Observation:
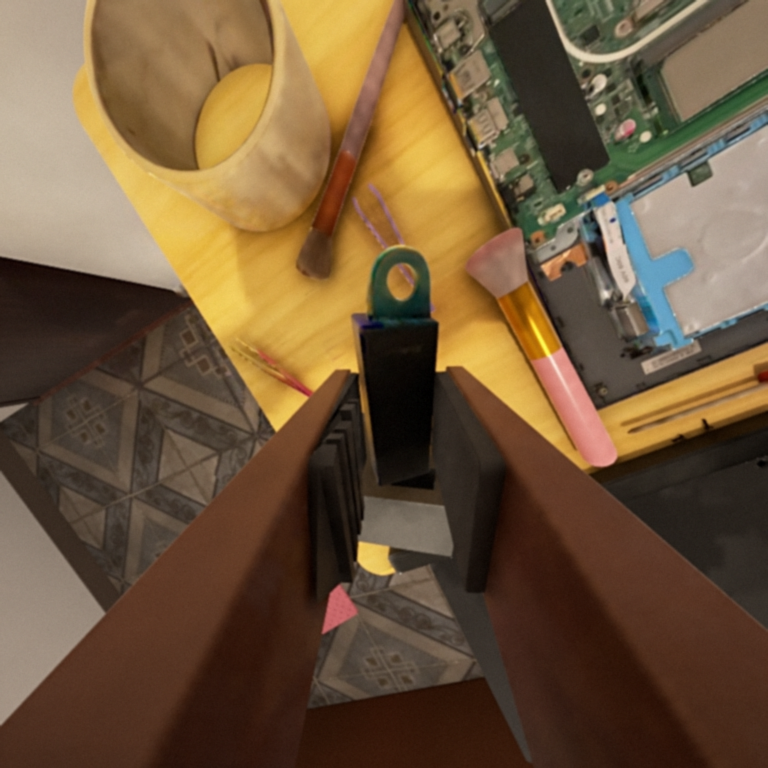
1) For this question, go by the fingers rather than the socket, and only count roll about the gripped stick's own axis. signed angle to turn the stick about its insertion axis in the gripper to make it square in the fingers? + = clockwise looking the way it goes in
+18.2°
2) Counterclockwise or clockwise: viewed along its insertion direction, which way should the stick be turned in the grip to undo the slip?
It should be turned clockwise in the grip.
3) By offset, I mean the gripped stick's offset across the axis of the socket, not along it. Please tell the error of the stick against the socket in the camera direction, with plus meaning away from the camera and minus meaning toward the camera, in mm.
-6.3 mm
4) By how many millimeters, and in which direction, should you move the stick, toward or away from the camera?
6.3 mm away from the camera
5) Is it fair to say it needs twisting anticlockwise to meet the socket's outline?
No
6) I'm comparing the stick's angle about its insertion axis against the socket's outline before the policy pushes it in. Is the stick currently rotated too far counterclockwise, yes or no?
Yes.
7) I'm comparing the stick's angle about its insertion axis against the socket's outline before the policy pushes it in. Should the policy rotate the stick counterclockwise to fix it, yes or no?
No.
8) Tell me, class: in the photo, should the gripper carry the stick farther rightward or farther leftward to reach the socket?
It should carry it farther rightward.
